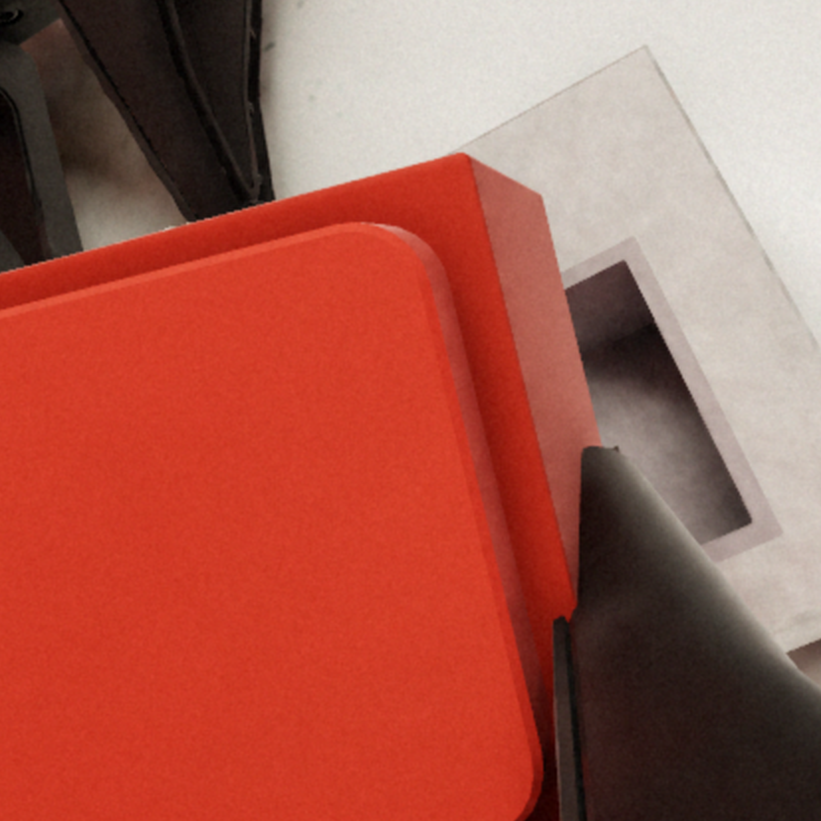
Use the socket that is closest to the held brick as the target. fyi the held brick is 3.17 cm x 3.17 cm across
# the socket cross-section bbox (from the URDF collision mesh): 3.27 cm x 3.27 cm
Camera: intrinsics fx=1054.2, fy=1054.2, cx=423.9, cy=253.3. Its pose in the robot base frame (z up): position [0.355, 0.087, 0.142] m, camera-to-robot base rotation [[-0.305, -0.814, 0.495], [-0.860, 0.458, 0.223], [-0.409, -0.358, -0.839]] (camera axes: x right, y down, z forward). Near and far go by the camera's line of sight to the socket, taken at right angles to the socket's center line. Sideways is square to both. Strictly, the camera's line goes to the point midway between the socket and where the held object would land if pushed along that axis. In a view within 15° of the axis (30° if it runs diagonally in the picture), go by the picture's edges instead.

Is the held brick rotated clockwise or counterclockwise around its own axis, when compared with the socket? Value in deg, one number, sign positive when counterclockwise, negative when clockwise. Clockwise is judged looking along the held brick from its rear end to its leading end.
-13

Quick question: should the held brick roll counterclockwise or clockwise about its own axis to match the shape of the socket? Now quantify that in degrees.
counterclockwise, 13°

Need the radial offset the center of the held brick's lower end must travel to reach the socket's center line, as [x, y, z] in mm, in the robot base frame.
[3.7, -3.9, 0.0]

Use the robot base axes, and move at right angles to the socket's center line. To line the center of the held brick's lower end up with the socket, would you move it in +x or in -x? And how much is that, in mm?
+x, 3.7 mm

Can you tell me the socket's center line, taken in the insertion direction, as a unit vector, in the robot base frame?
[0.00, 0.00, -1.00]

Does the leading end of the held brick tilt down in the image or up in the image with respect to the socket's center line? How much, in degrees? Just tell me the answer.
up, 13°

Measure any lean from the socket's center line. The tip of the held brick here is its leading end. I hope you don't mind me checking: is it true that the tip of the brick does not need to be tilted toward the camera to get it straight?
No

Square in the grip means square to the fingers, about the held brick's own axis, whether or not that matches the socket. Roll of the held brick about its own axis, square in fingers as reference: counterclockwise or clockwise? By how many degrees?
clockwise, 13°

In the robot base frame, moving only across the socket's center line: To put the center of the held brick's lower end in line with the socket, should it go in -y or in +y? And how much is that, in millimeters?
-y, 3.9 mm

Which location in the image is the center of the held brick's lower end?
[402, 420]

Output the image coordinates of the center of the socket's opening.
[551, 444]

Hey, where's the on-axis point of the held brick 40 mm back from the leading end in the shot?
[216, 556]

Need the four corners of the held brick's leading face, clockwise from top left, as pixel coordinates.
[190, 280], [541, 191], [633, 572], [271, 636]

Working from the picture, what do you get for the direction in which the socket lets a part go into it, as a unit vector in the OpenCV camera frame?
[0.41, 0.36, 0.84]

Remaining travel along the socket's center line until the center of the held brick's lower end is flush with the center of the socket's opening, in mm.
34.0 mm

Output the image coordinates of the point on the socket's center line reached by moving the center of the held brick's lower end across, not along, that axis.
[429, 362]

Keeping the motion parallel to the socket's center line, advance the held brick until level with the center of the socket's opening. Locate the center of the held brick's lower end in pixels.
[532, 488]

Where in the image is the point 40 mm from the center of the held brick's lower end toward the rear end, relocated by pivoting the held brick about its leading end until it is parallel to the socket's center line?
[78, 248]
